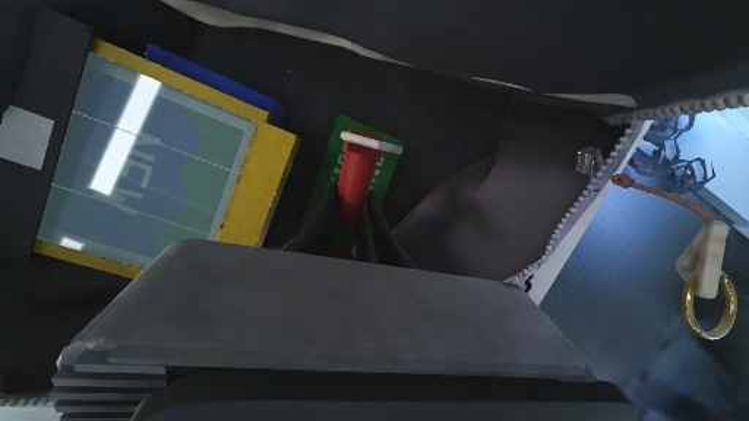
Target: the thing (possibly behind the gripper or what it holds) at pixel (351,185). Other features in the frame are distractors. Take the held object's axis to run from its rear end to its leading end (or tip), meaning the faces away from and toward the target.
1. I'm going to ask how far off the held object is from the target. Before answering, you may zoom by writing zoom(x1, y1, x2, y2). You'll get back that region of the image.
zoom(240, 30, 520, 310)
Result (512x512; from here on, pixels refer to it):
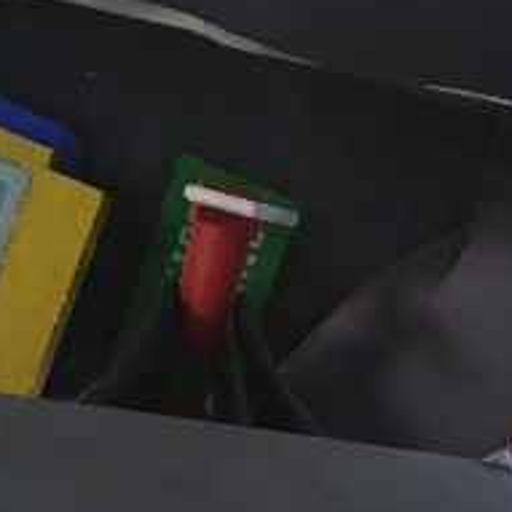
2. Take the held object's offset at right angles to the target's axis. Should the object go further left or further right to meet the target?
right
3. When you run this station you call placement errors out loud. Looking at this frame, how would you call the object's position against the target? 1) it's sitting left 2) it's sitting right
1
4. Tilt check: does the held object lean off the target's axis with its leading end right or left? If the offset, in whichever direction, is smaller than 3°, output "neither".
neither
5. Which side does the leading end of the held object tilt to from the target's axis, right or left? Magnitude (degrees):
Left, 2°
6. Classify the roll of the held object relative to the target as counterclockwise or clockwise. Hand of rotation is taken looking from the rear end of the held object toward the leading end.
Counterclockwise
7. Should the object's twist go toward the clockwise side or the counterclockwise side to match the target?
clockwise
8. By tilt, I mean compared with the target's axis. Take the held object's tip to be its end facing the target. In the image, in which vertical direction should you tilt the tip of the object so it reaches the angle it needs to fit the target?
Down
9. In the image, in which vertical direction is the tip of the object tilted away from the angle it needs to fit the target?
Up
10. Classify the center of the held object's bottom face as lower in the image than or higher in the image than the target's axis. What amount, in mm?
Lower, 7 mm
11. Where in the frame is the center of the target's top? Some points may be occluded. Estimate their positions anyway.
[205, 283]
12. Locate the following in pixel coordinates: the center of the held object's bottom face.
[198, 309]
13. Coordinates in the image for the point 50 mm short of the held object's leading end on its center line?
[214, 356]
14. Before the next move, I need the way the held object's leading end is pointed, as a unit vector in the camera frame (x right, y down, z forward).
[-0.18, -0.30, 0.94]
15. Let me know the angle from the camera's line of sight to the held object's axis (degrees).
16°
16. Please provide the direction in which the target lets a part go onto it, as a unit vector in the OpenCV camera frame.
[-0.15, -0.17, 0.97]
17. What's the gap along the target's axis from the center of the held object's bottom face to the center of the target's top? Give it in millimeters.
Unclear from nearly end-on: about 17 to 40 mm. A side view would settle it.
